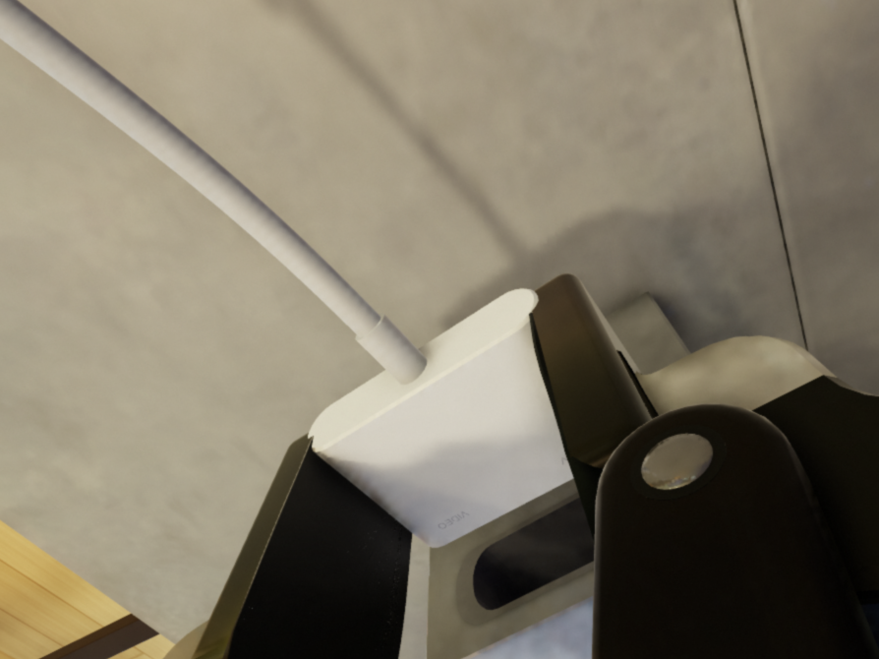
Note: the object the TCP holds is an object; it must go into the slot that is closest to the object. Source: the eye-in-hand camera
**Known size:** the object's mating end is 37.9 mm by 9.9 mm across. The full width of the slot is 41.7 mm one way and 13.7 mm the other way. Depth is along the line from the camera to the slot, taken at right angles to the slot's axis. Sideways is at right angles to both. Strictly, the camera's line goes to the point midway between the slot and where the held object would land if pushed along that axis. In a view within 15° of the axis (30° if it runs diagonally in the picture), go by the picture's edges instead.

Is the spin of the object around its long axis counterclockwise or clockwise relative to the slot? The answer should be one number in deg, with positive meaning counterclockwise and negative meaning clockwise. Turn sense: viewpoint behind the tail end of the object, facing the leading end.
0
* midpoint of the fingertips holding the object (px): (467, 410)
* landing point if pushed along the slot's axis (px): (581, 543)
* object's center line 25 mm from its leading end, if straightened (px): (419, 378)
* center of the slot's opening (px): (570, 535)
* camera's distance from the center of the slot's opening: 10.5 cm
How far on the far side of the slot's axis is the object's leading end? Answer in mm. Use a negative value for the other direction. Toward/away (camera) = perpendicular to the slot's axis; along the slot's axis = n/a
-3.1
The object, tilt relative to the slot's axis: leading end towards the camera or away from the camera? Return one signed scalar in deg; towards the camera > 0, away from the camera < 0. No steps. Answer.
-5
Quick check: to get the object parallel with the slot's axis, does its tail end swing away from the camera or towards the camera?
away
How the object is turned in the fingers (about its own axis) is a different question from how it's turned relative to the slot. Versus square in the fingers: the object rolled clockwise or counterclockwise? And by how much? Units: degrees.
1° clockwise
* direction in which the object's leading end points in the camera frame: [0.56, 0.63, 0.53]
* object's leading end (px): (523, 484)
